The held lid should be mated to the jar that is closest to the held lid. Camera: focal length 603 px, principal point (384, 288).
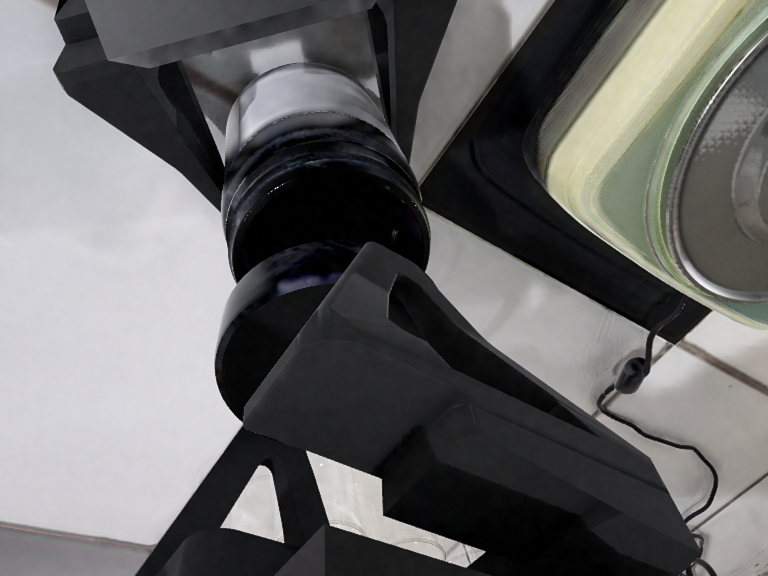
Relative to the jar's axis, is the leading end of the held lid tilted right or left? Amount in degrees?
5.6° right
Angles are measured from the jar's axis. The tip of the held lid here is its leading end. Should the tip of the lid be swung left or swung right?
It should be swung left.
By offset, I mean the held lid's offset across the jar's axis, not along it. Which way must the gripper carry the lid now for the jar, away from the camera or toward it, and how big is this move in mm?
Toward the camera, 17.1 mm.
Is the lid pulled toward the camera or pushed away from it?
pushed
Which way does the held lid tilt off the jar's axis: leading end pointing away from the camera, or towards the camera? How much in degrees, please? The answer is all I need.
0.8° away
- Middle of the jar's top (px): (334, 260)
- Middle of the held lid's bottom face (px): (336, 334)
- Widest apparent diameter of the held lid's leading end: 227 px
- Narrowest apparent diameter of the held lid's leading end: 172 px
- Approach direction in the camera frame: [-0.19, -0.58, 0.79]
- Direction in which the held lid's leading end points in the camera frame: [-0.09, -0.58, 0.81]
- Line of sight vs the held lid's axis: 40.2°
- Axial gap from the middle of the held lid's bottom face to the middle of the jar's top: 12.3 mm
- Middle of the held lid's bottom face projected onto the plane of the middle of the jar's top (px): (330, 309)
